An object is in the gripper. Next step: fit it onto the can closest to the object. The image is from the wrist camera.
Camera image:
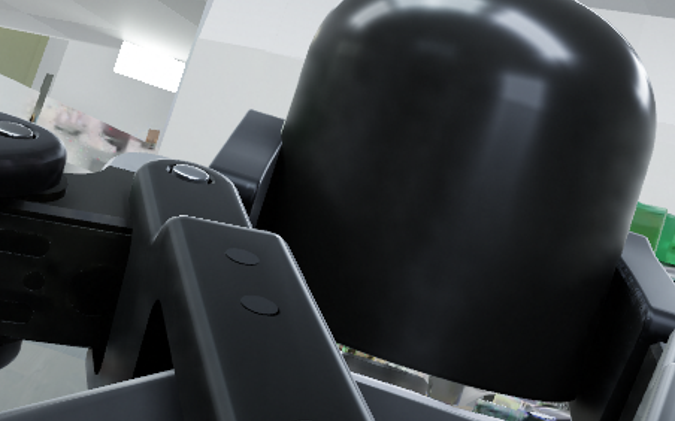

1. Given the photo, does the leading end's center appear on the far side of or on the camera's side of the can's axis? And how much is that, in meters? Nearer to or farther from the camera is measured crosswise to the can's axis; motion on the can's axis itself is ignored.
Hard to tell from this view: somewhere between 0.012 m to the camera's side and 0.014 m to the far side. I'd look again from closer, or from another side.

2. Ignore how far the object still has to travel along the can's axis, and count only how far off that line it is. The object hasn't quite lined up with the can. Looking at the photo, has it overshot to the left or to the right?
It has overshot to the right.

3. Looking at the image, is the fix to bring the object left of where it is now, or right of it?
The fix is to bring it left.

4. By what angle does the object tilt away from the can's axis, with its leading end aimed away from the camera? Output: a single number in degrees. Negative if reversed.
+8

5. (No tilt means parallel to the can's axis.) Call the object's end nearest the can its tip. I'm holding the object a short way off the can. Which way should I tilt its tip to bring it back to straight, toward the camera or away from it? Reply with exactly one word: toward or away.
toward
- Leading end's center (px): (402, 335)
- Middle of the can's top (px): (375, 362)
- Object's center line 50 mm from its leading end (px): (506, 11)
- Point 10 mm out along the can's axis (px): (395, 298)
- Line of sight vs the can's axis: 88°
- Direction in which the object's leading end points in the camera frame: [-0.30, 0.95, 0.01]
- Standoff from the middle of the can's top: 0.005 m
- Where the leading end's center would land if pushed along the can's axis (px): (392, 368)
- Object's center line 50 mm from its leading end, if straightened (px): (498, 20)
